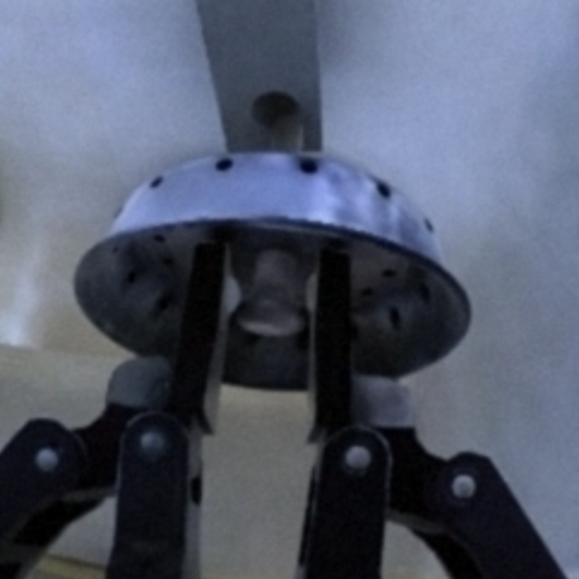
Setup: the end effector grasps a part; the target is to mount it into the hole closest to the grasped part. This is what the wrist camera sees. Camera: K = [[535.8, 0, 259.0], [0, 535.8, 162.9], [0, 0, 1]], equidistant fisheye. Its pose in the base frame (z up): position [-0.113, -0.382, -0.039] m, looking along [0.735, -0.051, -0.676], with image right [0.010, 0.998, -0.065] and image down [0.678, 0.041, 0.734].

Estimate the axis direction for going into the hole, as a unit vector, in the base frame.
[0.00, 0.00, -1.00]
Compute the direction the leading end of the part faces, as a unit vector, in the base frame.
[-0.02, 0.03, -1.00]
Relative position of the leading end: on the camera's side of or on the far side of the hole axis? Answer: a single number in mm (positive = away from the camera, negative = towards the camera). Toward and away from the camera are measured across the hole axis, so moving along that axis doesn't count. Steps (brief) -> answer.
Leading end at (288, 122), hole at (275, 111)
Gap along the axis ≈ 2.3 mm
Pushed straight in, it lands at (288, 117)
Its miss has a component of 5.6 px away from the camera
Scale that way ≈ 2.68 px/mm
Offset = 5.6 / 2.68 = 2.1 mm
So: 2.1
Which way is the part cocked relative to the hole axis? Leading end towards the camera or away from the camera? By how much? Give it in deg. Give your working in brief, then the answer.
If it were straight, the part would be seen about 43° from end-on
It's seen about 44° from end-on
Its rear end leans 44 - 43 = 1° away from the camera, so its leading end points towards the camera
So: Towards, 1°
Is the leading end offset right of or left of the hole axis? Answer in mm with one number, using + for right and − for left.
3.7
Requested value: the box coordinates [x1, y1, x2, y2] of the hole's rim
[251, 92, 300, 128]
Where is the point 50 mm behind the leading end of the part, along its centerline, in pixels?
(273, 284)
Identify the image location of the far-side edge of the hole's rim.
(275, 128)
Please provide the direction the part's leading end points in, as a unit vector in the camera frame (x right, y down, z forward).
[0.10, -0.75, 0.66]
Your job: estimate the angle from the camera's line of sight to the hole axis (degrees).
42°
